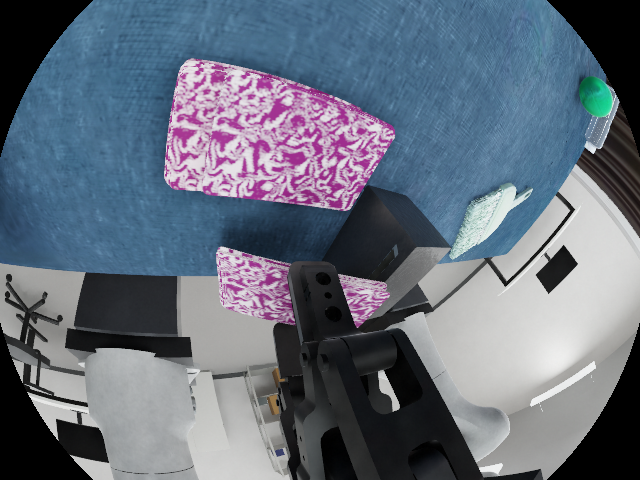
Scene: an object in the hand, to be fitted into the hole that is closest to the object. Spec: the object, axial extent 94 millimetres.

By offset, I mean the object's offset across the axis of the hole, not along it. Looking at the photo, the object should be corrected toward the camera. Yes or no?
No

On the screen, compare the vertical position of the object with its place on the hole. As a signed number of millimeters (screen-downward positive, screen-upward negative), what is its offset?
+20 mm

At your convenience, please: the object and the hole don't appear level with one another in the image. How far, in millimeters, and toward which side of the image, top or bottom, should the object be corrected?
Toward the top, 20 mm

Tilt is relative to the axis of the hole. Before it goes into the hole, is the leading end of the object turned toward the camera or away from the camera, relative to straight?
toward

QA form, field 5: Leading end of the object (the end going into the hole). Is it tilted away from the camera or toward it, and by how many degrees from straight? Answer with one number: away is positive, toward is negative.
-18°

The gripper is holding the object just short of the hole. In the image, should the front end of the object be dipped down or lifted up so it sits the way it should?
up

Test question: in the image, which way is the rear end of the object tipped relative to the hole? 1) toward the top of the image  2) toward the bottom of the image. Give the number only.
1

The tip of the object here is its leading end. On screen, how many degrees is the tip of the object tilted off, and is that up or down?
17°, down
